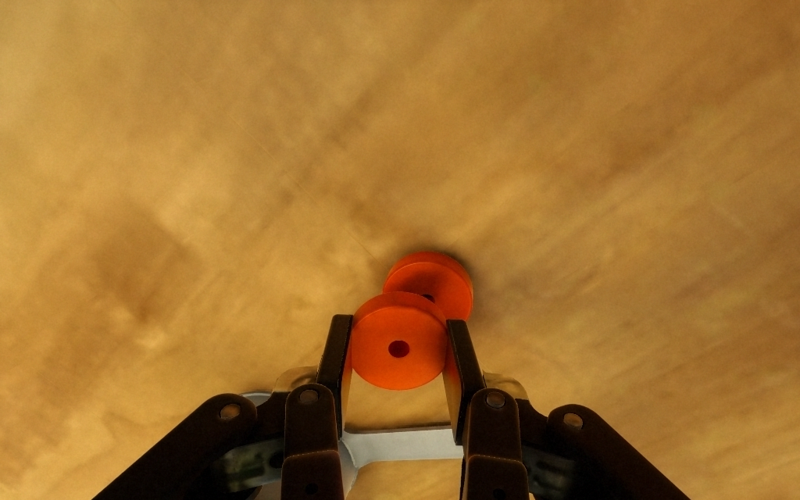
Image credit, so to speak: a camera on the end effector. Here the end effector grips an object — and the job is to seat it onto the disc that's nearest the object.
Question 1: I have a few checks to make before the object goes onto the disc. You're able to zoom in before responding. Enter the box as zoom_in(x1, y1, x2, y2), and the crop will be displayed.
zoom_in(260, 190, 480, 410)
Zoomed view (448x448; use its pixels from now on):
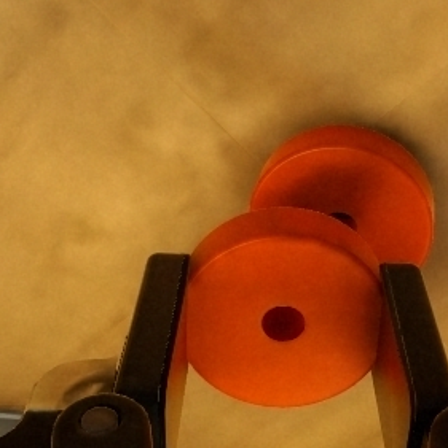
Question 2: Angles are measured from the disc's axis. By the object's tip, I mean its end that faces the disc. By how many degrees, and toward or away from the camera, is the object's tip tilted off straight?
2 degrees, away from the camera.
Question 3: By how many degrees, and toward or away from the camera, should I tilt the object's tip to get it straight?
2 degrees, toward the camera.
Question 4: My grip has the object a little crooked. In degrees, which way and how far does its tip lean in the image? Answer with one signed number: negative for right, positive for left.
10°
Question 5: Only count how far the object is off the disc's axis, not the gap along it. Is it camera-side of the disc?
No.
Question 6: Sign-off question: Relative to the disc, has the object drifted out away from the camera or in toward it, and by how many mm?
Out away from the camera, 4.0 mm
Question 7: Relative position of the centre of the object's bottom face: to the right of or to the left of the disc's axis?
left
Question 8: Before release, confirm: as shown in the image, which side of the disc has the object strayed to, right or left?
Left
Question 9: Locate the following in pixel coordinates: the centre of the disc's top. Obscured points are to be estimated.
(339, 228)
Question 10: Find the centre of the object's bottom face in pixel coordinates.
(282, 291)
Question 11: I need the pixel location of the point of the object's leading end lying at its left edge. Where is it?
(182, 275)
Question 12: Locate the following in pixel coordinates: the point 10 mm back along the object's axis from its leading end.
(283, 326)
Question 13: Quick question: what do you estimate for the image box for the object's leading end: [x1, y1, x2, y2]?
[181, 204, 384, 371]
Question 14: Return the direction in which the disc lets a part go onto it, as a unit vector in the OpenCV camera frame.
[0.16, -0.42, 0.89]
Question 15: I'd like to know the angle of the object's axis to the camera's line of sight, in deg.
35°
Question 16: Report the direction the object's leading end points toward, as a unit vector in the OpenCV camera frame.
[-0.01, -0.42, 0.91]
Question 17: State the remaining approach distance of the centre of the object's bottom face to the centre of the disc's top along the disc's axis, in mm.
18.6 mm
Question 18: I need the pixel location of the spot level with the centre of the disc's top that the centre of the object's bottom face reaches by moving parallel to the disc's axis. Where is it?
(298, 236)
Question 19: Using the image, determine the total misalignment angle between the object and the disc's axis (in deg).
10°
